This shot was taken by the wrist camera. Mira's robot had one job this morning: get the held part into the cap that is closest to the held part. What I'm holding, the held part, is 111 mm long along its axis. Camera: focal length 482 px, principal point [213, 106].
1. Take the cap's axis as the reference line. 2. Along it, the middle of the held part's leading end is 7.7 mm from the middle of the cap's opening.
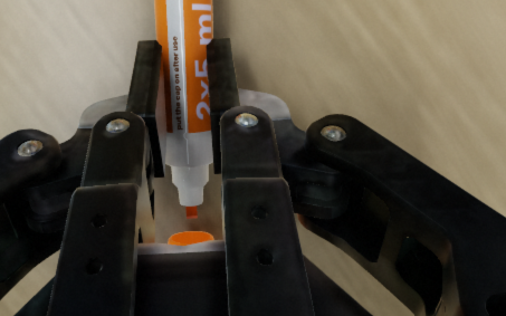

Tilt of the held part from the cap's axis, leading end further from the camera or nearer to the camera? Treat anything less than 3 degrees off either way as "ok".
Further
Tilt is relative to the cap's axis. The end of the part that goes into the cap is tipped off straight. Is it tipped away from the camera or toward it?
away
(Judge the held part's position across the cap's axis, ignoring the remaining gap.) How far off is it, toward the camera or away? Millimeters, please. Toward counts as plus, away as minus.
+7 mm
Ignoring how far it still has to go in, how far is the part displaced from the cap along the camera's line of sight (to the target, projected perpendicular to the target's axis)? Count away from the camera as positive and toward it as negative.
-7 mm
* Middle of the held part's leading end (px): [192, 219]
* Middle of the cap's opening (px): [190, 237]
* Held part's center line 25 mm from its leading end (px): [189, 142]
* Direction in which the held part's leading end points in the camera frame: [0.03, 0.99, 0.11]
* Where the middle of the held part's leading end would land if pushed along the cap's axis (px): [192, 244]
